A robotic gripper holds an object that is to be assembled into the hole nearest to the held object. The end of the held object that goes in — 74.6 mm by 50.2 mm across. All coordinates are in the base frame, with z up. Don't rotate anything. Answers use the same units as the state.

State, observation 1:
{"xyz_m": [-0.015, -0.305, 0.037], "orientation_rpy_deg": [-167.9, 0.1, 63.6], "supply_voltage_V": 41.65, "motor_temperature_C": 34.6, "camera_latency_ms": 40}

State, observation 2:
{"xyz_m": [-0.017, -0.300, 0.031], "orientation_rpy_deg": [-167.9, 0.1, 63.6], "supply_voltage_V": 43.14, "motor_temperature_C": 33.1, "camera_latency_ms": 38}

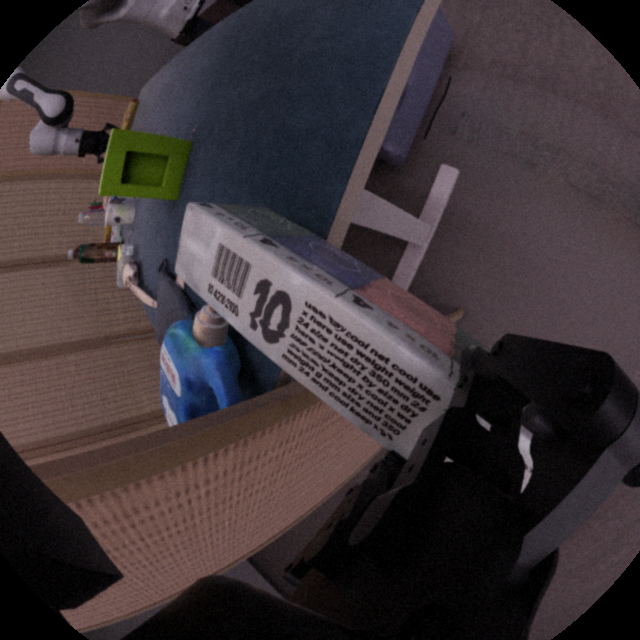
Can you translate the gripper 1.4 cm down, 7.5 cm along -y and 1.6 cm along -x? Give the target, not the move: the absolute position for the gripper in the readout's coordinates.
[-0.033, -0.375, 0.017]
